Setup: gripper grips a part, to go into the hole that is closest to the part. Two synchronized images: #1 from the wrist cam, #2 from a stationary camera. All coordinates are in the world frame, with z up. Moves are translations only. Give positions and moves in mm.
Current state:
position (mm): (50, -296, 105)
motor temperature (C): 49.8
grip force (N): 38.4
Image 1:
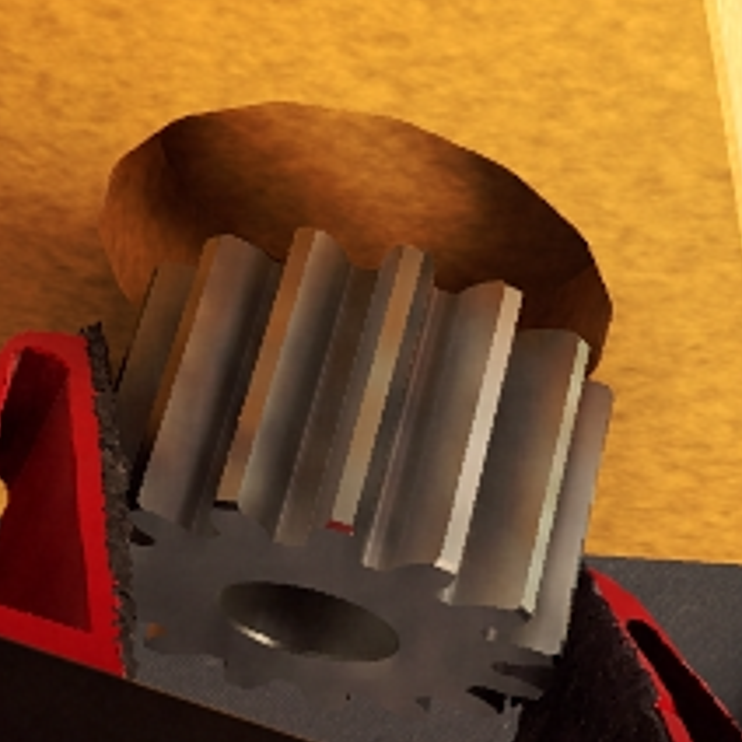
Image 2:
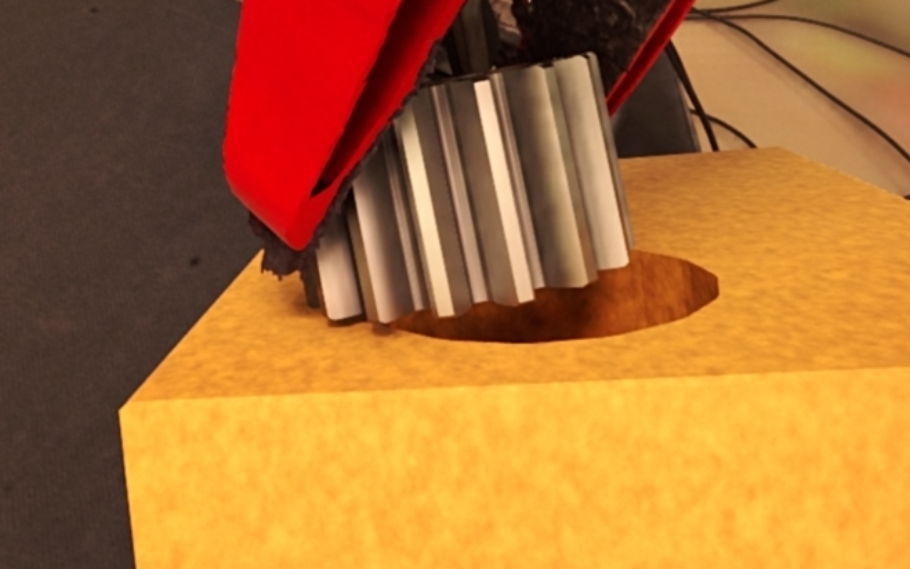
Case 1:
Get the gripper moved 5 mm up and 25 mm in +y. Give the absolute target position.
(50, -271, 110)
